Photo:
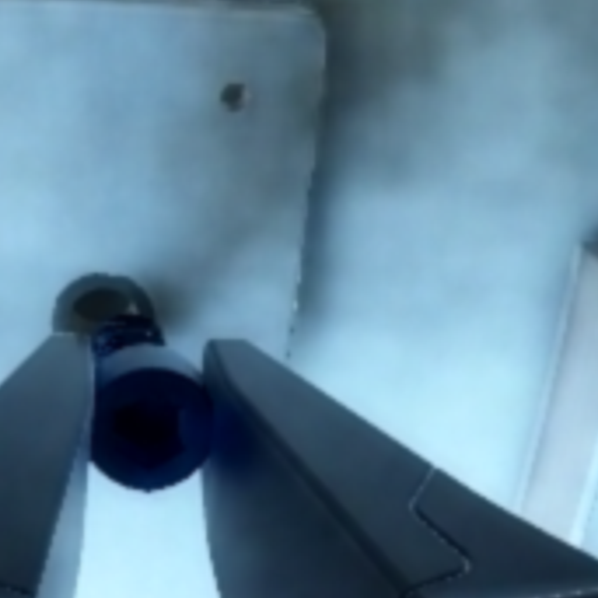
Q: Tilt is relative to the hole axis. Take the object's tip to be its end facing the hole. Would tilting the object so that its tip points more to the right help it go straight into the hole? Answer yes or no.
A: yes

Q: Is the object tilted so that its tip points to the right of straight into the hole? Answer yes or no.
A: no

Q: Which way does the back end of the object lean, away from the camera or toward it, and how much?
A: Toward the camera, 7 degrees.

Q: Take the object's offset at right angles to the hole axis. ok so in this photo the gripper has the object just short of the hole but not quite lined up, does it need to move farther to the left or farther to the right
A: farther to the left

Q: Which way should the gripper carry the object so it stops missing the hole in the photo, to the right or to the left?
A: It should carry it to the left.

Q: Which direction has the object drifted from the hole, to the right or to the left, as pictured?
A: It has drifted to the right.

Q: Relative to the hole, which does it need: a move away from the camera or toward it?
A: toward

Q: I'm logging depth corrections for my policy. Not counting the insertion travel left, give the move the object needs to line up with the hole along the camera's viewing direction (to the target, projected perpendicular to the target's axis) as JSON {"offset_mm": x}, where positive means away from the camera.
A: {"offset_mm": -2}
